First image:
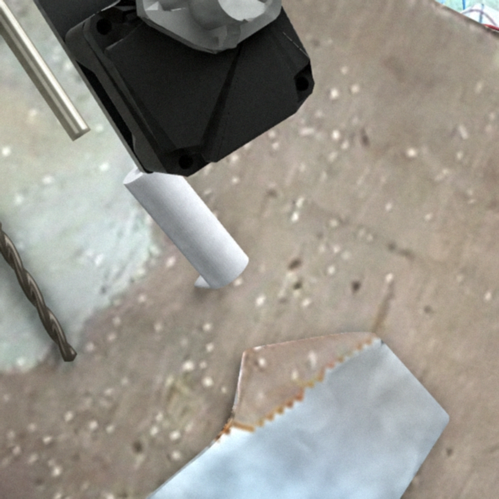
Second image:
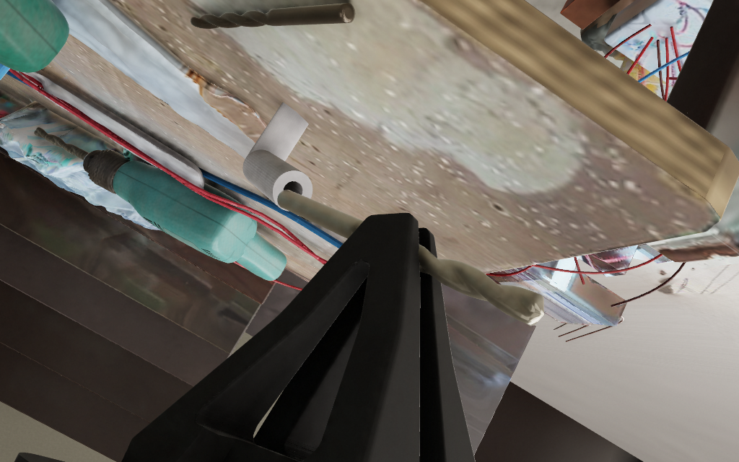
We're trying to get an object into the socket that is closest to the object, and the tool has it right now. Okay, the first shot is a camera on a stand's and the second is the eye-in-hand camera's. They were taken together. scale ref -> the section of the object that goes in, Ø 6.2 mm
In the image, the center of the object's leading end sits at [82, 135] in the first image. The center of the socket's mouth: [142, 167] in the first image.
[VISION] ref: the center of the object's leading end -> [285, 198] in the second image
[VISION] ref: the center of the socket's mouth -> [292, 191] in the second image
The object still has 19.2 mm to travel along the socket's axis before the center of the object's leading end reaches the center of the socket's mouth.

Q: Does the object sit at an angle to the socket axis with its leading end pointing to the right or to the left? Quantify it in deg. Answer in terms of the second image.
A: 10.6° left
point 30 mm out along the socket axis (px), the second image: [323, 213]
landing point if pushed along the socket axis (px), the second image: [269, 185]
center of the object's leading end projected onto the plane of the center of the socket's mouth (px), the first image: [125, 186]
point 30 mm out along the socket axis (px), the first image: [76, 87]
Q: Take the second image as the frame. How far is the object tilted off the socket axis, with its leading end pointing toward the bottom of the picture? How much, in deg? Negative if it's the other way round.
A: +0.2
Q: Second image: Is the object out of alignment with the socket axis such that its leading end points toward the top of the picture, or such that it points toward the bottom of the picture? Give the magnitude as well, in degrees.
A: 0.2° down
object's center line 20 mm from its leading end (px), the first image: [40, 74]
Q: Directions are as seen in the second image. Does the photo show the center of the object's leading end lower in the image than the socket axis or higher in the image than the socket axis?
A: higher
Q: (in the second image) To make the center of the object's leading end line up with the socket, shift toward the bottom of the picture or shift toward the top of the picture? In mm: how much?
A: 2.9 mm down
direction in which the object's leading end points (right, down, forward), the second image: [-0.59, -0.26, 0.77]
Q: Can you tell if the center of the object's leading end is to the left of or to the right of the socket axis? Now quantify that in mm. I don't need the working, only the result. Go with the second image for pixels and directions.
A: 8.5 mm left
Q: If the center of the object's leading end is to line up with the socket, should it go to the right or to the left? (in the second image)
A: right
